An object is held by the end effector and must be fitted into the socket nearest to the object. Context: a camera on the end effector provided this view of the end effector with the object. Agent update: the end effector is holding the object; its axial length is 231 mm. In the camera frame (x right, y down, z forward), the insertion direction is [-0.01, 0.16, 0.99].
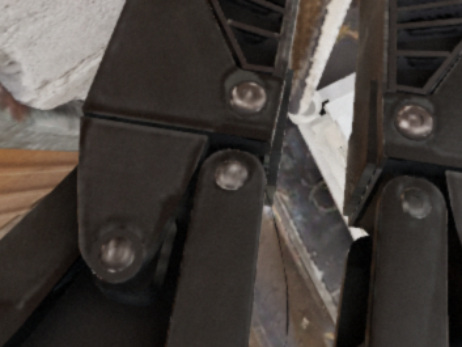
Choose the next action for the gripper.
Swing the object's top 2.1° toward the bottom of the picture, pivoting on its leading end. Move the object 7 mm to the right and 2 mm toward the top of the picture. Then guide it straight in.
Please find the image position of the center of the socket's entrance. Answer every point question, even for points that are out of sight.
(305, 103)
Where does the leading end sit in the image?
(296, 101)
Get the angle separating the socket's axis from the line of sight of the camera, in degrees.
7.3
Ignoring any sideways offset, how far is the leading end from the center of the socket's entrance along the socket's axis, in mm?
Can't tell exactly from nearly end-on: roughly 5 to 41 mm. A side view would help.
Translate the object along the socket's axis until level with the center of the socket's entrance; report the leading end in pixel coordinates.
(295, 106)
